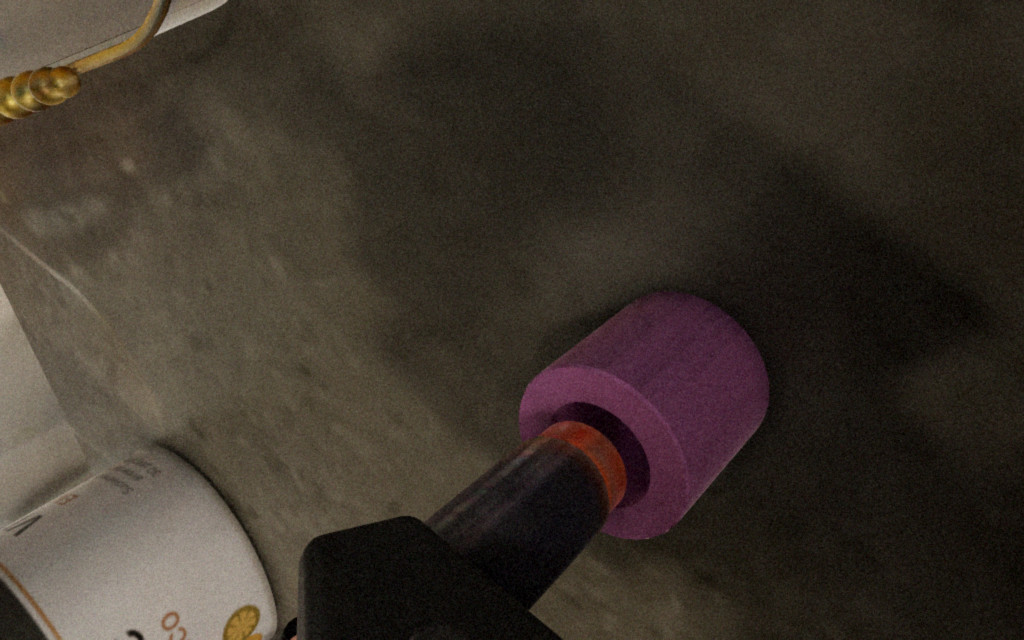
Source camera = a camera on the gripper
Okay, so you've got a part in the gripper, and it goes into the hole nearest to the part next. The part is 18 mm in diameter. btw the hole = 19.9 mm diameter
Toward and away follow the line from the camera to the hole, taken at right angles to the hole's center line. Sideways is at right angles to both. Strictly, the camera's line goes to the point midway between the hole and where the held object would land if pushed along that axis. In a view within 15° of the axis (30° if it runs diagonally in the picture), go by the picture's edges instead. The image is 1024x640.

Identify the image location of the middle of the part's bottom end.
(581, 466)
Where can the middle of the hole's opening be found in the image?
(597, 455)
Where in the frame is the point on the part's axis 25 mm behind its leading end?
(496, 547)
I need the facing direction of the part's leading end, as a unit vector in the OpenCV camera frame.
[0.54, -0.32, 0.78]
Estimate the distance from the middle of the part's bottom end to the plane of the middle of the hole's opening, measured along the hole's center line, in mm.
3.7 mm
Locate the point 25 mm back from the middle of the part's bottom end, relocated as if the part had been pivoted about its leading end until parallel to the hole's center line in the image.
(483, 559)
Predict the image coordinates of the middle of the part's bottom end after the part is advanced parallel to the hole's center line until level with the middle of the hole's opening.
(594, 454)
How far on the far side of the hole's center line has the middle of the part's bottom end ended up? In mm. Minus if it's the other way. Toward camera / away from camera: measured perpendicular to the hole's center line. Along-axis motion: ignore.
0.4
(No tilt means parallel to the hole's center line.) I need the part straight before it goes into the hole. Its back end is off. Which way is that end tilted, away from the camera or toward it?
Toward the camera.
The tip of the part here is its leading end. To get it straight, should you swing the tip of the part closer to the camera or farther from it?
closer
